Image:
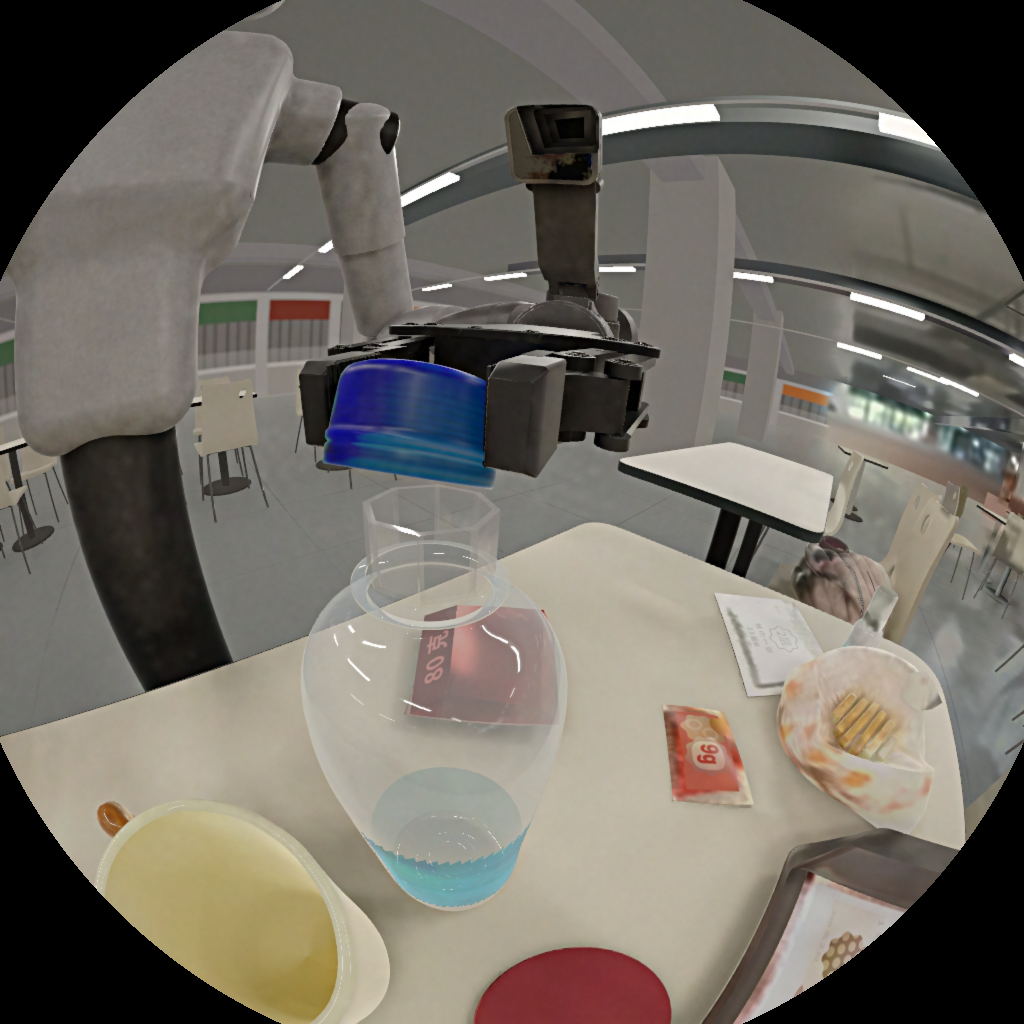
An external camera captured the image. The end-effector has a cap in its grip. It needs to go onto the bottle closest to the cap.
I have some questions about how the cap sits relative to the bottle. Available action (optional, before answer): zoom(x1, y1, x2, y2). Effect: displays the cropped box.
zoom(260, 310, 590, 640)
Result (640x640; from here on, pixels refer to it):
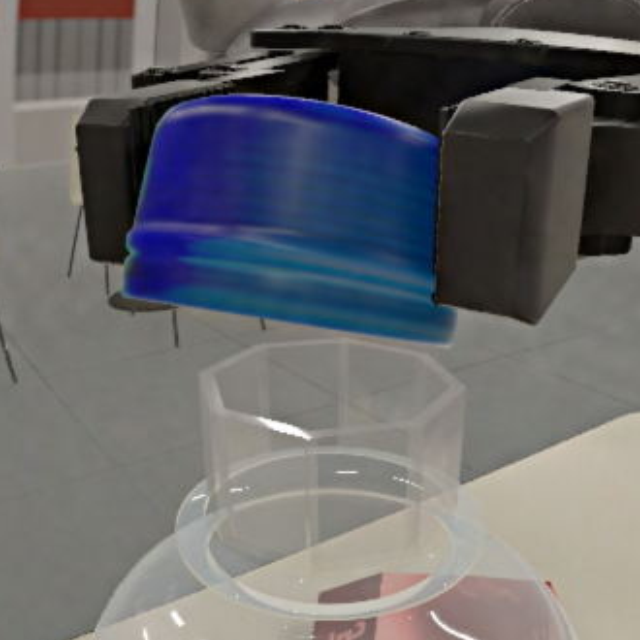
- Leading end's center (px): [285, 321]
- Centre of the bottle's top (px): [329, 379]
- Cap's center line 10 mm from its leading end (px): [304, 216]
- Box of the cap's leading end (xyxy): [119, 296, 451, 348]
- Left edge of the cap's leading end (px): [124, 297]
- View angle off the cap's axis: 89.8 deg
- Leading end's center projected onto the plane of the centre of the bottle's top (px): [286, 380]
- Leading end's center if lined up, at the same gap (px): [330, 321]
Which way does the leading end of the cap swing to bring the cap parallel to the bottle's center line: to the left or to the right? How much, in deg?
Right, 8.7 deg
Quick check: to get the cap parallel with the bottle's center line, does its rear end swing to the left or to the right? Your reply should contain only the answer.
Left
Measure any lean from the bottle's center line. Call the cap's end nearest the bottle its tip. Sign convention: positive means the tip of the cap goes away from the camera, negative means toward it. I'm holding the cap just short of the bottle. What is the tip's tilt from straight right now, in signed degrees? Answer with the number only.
-16.9
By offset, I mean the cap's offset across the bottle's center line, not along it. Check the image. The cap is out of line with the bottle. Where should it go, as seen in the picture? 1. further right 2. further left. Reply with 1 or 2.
1
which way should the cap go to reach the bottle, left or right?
right
